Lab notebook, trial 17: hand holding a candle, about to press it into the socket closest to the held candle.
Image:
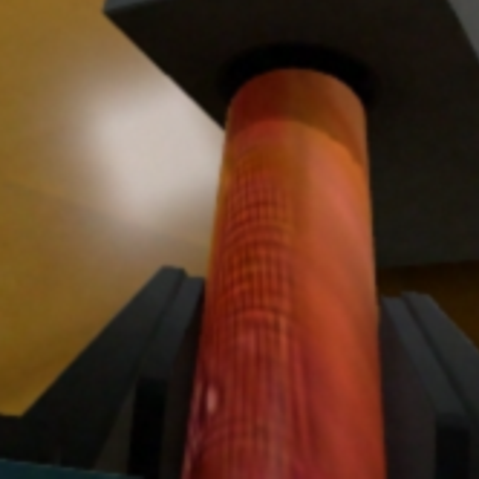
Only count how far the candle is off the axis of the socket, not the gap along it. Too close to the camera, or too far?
Too far.

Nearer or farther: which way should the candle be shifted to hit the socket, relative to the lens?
Nearer

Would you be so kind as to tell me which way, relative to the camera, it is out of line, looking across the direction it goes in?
Away from the camera

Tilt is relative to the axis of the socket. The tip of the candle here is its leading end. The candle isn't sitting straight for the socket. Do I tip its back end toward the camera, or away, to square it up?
Away
